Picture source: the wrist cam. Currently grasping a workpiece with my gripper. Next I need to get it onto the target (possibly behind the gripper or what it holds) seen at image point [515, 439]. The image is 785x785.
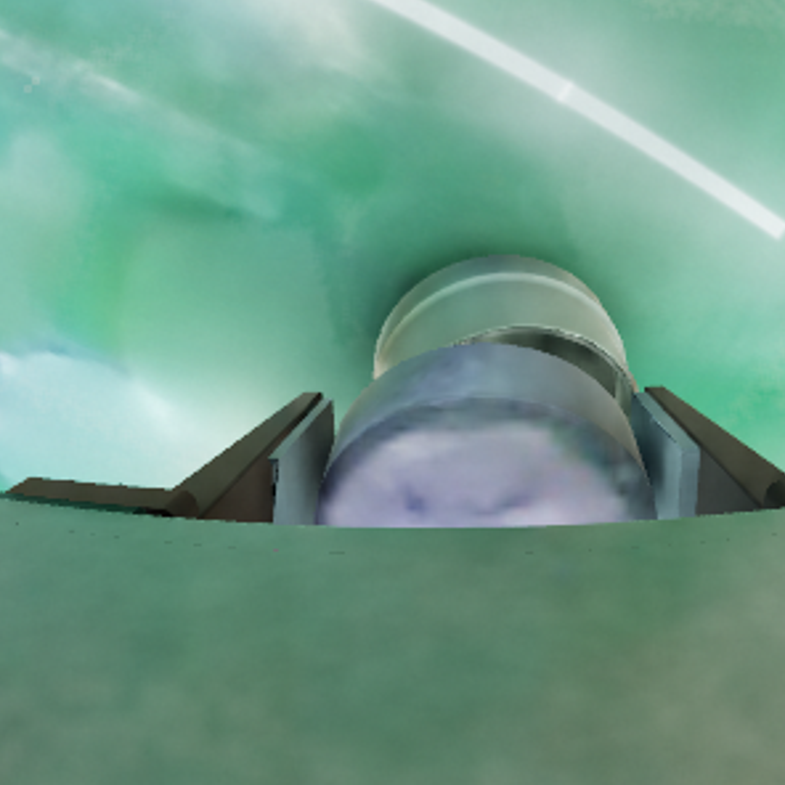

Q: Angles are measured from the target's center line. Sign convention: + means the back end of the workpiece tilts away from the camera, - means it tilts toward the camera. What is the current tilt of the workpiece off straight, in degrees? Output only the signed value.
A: -4

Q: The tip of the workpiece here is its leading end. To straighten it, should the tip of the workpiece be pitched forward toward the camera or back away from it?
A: The tip should be pitched forward toward the camera.

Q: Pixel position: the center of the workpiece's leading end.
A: (484, 479)

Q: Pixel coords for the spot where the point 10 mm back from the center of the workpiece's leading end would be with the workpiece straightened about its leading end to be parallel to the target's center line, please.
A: (491, 514)

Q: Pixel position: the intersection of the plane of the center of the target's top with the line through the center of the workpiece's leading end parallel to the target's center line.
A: (477, 441)

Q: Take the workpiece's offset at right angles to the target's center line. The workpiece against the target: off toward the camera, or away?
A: toward the camera

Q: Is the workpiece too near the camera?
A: Yes

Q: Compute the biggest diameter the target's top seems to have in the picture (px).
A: 265 px

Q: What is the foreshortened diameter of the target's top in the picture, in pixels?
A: 205 px

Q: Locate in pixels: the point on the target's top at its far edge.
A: (533, 528)

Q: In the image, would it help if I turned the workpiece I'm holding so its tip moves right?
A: No

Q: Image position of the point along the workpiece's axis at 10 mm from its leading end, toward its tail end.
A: (485, 512)
